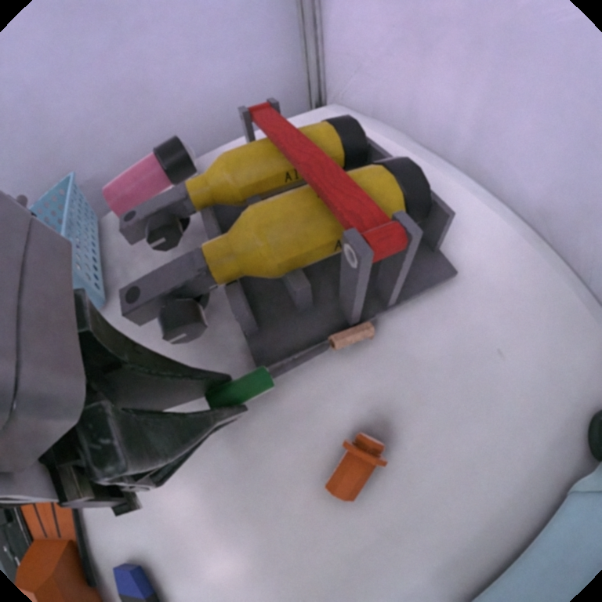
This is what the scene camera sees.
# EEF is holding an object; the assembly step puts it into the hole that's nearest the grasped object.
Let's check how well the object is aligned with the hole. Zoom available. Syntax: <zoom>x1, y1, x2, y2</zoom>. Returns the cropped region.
<zoom>260, 310, 360, 410</zoom>
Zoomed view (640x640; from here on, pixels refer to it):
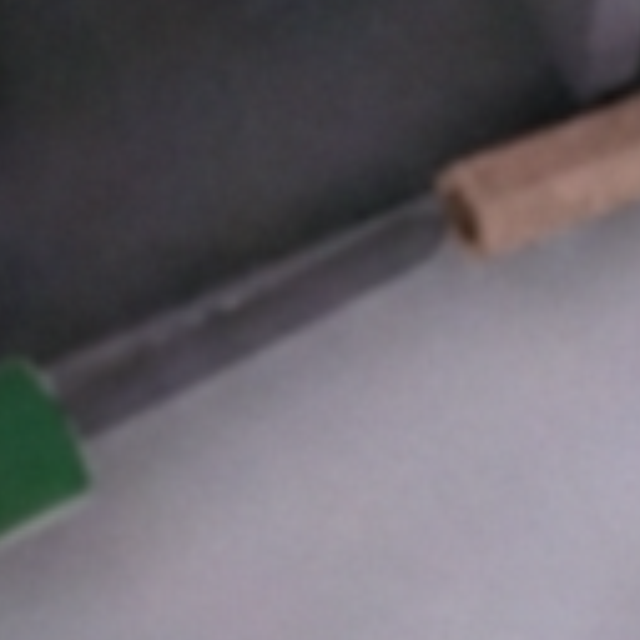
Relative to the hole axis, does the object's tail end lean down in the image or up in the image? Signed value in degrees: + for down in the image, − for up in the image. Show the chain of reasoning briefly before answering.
Leading end at (445, 222)
50 mm back along its center line: (53, 428)
If it were straight, that would be at (25, 370)
The difference has a component of 62.8 px down in the image
At about 9.46 px/mm, that's 62.8 / 9.46 = 6.6 mm
Its tail end leans asin(6.6 / 50) = 8° that way, so its leading end points up in the image
Answer: 8
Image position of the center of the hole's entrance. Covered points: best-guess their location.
(462, 215)
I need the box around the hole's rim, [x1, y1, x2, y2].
[448, 188, 477, 243]
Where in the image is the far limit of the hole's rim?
(452, 219)
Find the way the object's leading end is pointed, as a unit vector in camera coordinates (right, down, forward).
[0.85, -0.38, 0.37]
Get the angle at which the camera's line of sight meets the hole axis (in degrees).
68
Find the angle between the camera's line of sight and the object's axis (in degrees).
67
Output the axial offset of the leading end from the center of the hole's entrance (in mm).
1.3
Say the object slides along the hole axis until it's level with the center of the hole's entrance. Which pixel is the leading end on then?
(456, 218)
